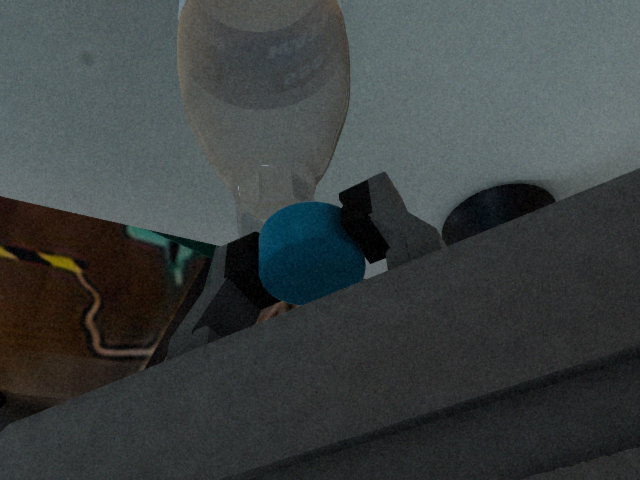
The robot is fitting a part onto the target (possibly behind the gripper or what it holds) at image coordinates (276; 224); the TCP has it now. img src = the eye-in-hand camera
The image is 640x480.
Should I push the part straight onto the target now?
No. Swing the part's tail end 4 degrees away from the viewer, pivoting on its leading end. Shift the part 9.6 mm to the left and 1.6 mm toward the viewer. Then push it straight on.
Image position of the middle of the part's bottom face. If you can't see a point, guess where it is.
(309, 237)
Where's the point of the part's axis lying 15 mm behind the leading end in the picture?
(312, 274)
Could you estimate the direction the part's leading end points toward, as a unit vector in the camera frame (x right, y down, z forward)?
[-0.07, -0.72, 0.69]
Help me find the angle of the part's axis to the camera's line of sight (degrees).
46 degrees
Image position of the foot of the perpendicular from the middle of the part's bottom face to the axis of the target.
(277, 236)
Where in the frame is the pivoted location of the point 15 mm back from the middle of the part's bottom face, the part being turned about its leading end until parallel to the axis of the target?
(314, 276)
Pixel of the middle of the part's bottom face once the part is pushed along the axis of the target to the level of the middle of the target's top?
(308, 224)
